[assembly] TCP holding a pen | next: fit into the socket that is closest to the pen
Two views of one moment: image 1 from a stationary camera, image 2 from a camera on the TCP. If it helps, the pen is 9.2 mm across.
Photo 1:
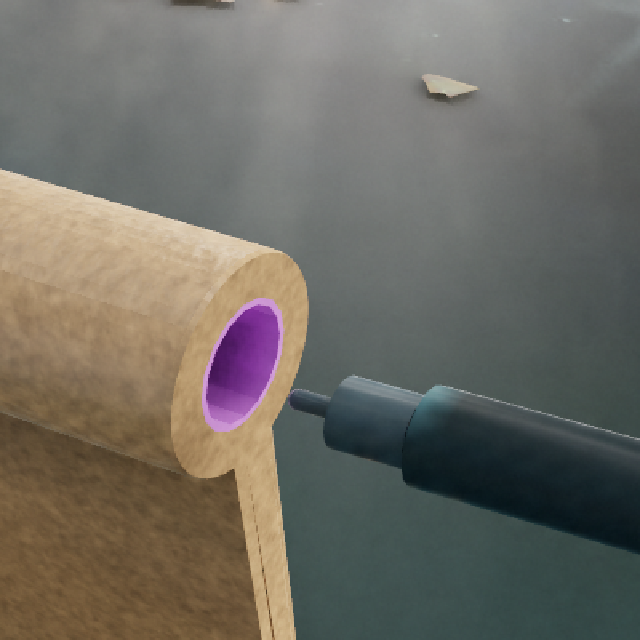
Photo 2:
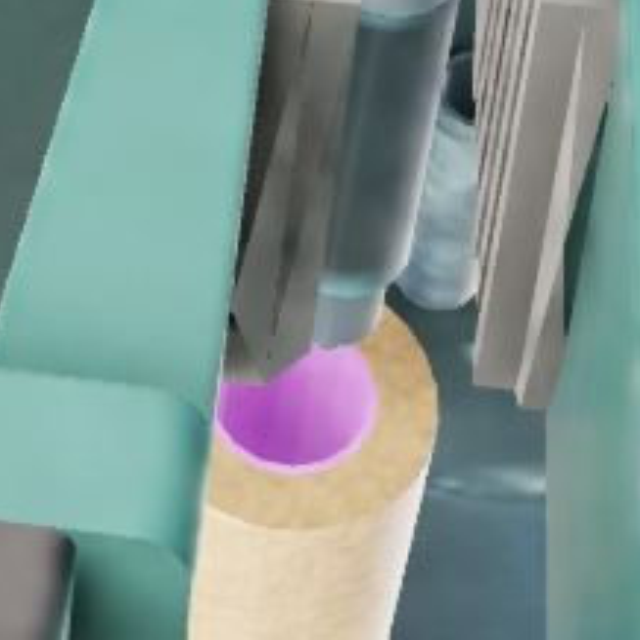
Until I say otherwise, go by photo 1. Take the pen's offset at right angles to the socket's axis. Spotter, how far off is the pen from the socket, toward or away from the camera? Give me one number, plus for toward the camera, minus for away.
+1.5 mm
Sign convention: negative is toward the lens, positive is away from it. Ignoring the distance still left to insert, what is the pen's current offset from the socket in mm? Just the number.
-1.5
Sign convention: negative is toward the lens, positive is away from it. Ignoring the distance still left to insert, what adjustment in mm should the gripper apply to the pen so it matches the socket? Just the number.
1.5
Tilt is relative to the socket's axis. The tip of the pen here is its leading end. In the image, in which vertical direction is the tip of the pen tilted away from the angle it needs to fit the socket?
Down
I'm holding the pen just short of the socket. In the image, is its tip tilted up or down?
Down
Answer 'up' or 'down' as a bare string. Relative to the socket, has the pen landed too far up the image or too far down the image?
down
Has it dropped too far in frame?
Yes
